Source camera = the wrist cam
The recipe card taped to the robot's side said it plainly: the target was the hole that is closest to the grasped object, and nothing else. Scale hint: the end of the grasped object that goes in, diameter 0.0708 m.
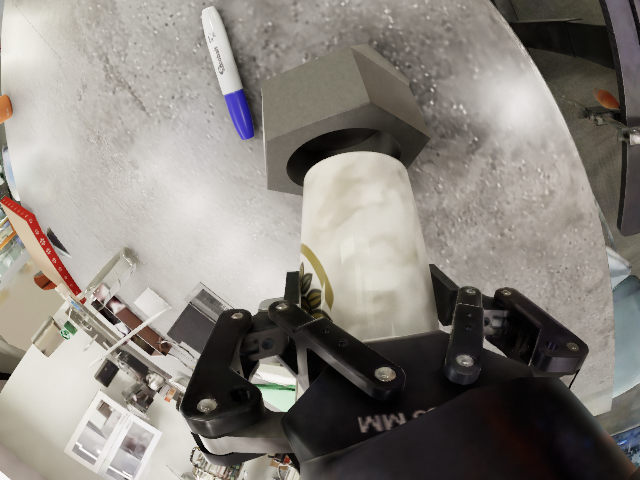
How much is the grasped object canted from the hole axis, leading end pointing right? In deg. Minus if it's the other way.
6
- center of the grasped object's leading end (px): [355, 176]
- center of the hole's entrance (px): [344, 164]
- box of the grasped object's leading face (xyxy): [305, 149, 404, 196]
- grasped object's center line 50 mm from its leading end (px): [362, 253]
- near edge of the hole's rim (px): [335, 130]
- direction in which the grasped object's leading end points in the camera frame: [-0.05, -0.96, 0.26]
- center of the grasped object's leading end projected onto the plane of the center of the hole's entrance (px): [352, 162]
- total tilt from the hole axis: 6°
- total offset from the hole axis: 5 mm
